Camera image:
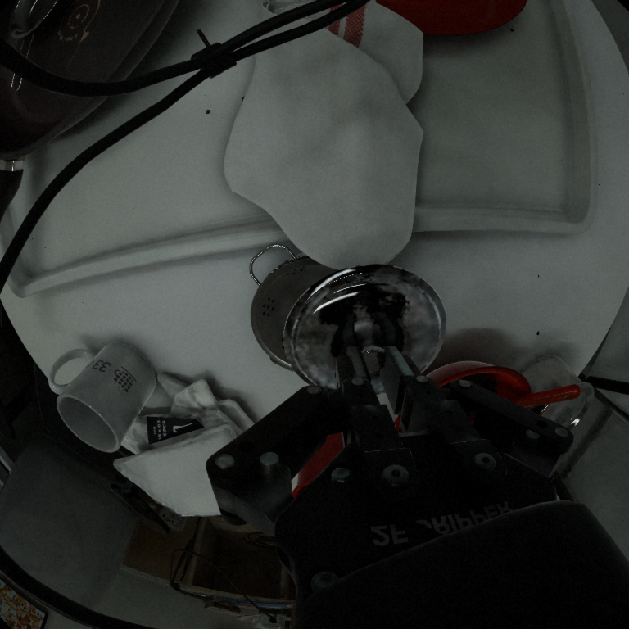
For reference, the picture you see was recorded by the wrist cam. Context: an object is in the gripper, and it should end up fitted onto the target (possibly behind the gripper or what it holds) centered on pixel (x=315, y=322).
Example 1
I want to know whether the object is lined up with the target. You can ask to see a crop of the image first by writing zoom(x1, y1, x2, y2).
zoom(130, 100, 510, 480)
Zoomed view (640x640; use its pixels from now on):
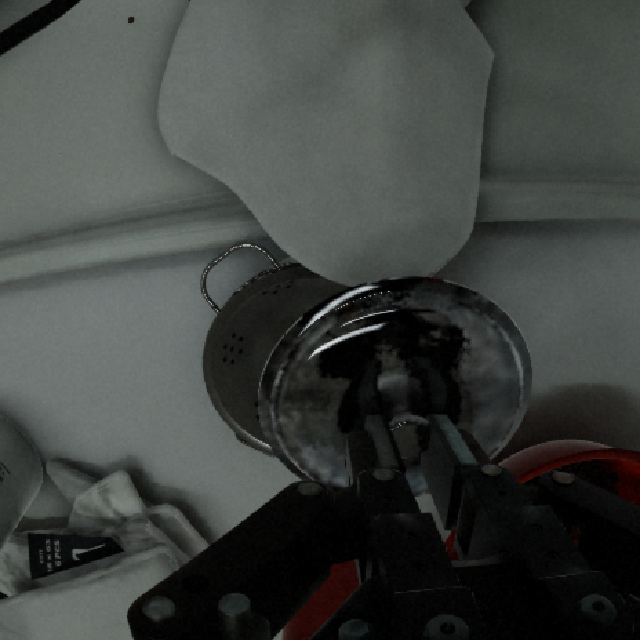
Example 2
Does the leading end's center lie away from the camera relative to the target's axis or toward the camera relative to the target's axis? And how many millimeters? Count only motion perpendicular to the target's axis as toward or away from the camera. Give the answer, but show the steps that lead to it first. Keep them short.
Leading end at (399, 405), target at (311, 374)
Gap along the axis ≈ 53.1 mm
Pushed straight on, it lands at (383, 341)
Its miss has a component of 26.2 px toward the camera
Scale that way ≈ 2.02 px/mm
Offset = 26.2 / 2.02 = 13.0 mm
Answer: 13.0 mm toward
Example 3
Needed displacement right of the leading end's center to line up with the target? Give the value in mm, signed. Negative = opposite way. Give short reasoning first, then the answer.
Leading end at (399, 405), target at (311, 374)
Gap along the axis ≈ 53.1 mm
Pushed straight on, it lands at (383, 341)
Its miss has a component of 74.7 px right
Scale that way ≈ 2.26 px/mm
Offset = 74.7 / 2.26 = 33.1 mm
Answer: -33.1
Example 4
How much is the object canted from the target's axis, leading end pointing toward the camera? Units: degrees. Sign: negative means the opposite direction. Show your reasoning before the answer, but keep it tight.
If it were straight, the object would be seen about 33° from end-on
It's seen about 39° from end-on
Its rear end leans 39 - 33 = 6° away from the camera, so its leading end points toward the camera
Answer: 6
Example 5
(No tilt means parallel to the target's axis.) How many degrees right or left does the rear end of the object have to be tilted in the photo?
2° left.
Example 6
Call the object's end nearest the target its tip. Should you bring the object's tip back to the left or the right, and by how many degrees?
The right, 2°
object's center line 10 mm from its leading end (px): (404, 424)
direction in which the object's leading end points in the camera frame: [-0.02, -0.54, 0.84]
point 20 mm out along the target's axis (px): (310, 397)
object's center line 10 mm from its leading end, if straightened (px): (403, 421)
